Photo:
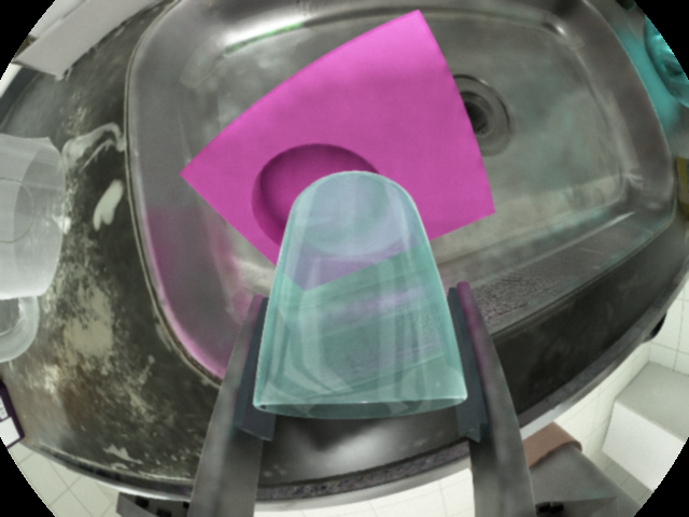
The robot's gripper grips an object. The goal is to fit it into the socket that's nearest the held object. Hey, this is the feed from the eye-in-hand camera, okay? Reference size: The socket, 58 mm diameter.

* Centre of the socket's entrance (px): (319, 209)
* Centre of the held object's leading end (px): (353, 220)
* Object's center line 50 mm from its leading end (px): (358, 341)
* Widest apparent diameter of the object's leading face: 123 px
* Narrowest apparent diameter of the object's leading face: 89 px
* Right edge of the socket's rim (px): (388, 212)
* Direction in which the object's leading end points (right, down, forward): [-0.01, -0.79, 0.61]
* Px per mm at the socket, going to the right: 2.4
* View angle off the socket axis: 35.0 deg
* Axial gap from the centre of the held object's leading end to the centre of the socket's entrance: 6.2 mm
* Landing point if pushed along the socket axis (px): (353, 211)
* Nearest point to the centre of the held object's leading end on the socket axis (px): (318, 217)
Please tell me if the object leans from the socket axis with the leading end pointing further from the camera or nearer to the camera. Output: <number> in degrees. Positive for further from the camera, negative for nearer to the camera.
-7.3
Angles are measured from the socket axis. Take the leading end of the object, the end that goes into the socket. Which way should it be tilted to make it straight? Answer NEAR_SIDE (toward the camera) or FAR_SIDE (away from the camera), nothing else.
FAR_SIDE
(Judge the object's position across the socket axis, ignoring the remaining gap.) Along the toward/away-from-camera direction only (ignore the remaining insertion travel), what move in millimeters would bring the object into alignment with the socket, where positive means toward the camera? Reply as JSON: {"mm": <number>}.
{"mm": 0.8}
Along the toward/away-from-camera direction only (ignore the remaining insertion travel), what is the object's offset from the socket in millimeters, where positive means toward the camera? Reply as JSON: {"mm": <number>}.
{"mm": -0.8}
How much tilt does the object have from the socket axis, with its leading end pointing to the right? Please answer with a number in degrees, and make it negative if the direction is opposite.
-0.7
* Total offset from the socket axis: 14.3 mm
